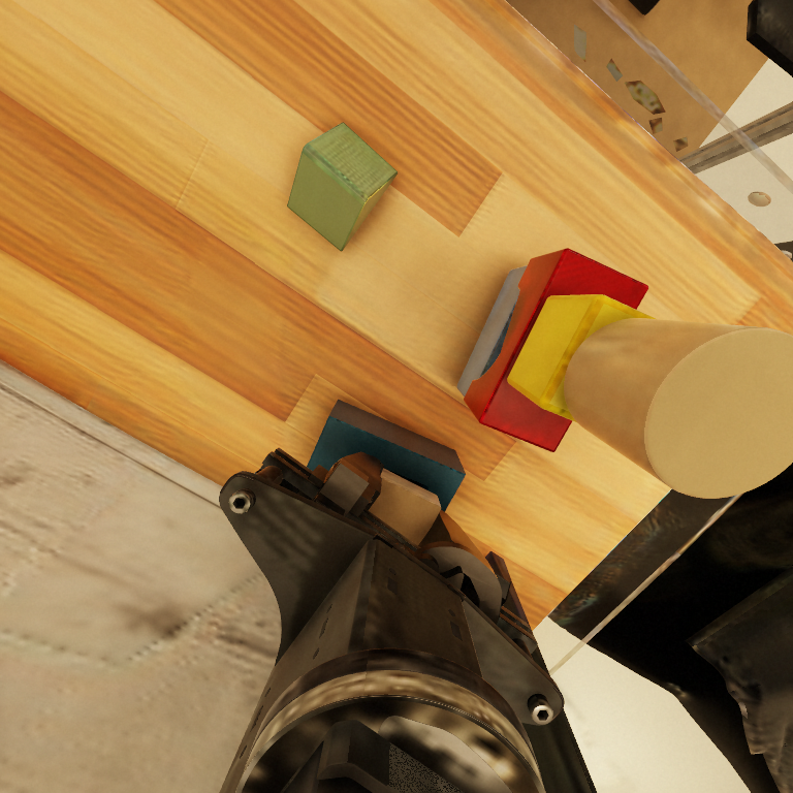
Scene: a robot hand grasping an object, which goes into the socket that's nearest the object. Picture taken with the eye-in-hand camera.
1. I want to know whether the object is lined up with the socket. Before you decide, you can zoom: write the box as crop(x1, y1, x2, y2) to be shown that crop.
crop(260, 410, 470, 620)
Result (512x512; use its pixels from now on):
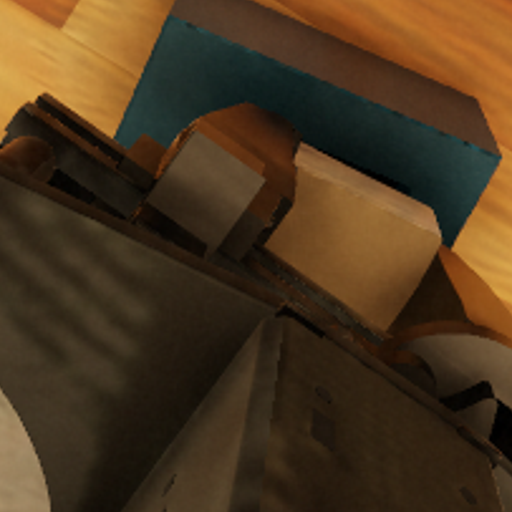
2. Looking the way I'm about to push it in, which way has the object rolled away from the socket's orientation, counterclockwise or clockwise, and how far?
Clockwise, 2°.
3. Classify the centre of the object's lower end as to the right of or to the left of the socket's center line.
Right
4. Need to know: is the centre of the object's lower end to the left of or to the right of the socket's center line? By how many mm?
5 mm right
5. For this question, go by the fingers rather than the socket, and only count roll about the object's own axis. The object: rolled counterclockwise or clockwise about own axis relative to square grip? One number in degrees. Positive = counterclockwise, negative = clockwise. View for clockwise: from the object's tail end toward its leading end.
+8
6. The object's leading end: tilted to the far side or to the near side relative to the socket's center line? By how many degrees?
11° to the far side
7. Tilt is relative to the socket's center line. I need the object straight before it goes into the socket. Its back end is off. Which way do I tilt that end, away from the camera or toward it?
Away from the camera.
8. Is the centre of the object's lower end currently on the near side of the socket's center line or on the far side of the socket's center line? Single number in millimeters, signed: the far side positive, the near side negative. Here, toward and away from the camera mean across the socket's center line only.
0
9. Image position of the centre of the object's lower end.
[324, 243]
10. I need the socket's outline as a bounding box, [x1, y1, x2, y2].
[188, 122, 413, 322]
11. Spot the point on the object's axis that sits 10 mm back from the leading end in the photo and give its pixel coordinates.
[324, 266]
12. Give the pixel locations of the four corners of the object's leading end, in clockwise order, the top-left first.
[289, 134], [436, 210], [360, 351], [214, 277]
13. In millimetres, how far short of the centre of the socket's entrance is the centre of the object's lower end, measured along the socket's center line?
5 mm
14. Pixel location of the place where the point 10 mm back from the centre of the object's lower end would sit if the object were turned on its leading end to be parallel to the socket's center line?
[325, 277]
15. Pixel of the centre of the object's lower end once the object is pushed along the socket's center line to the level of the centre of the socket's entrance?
[324, 227]
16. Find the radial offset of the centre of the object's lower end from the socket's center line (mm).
5
